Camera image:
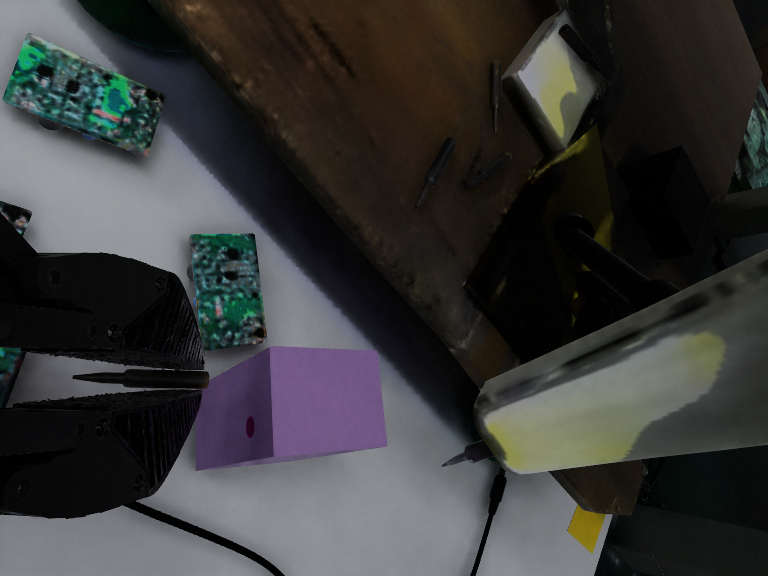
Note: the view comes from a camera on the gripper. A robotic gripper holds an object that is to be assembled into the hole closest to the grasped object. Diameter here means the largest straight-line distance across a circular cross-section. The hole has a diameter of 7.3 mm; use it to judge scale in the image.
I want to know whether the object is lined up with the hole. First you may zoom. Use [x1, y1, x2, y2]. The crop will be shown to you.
[80, 330, 270, 520]
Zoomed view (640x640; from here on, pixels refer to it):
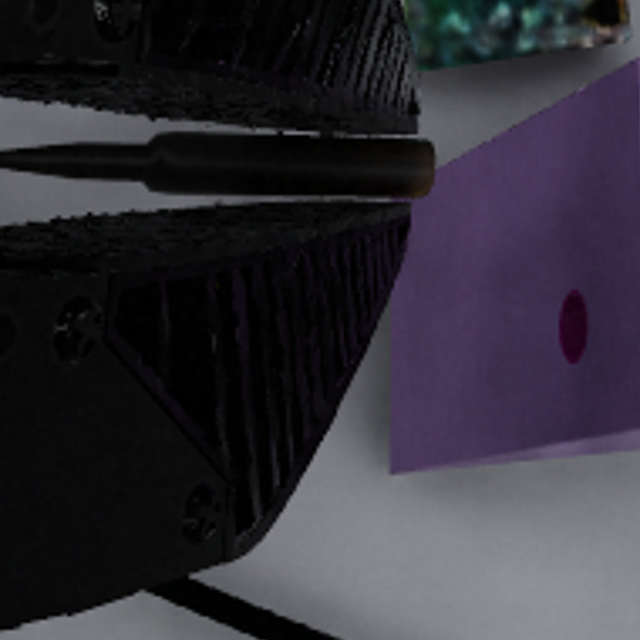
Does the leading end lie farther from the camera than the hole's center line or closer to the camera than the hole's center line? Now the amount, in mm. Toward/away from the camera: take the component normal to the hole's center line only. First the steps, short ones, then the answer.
Leading end at [426, 168], hole at [573, 326]
Gap along the axis ≈ 16.6 mm
Pushed straight in, it lands at [565, 168]
Its miss has a component of 13.3 px farther from the camera
Scale that way ≈ 3.34 px/mm
Offset = 13.3 / 3.34 = 4.0 mm
So: farther, 4.0 mm
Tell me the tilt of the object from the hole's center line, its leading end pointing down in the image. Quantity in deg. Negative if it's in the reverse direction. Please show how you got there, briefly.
Leading end at [426, 168]
30 mm back along its center line: [138, 162]
If it were straight, that would be at [138, 167]
The difference has a component of 5.4 px up in the image
At about 9.75 px/mm, that's 5.4 / 9.75 = 0.6 mm
Its tail end leans asin(0.6 / 30) = 1° that way, so its leading end points down in the image
So: 1
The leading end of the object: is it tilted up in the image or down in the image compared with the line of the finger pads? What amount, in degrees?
0°
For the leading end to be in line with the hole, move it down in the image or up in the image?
down
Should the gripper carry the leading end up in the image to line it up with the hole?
no
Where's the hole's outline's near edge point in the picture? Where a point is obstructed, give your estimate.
[586, 327]
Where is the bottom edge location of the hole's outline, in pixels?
[572, 359]
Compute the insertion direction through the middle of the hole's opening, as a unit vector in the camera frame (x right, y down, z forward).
[0.80, 0.11, 0.59]
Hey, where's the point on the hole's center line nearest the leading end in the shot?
[430, 334]
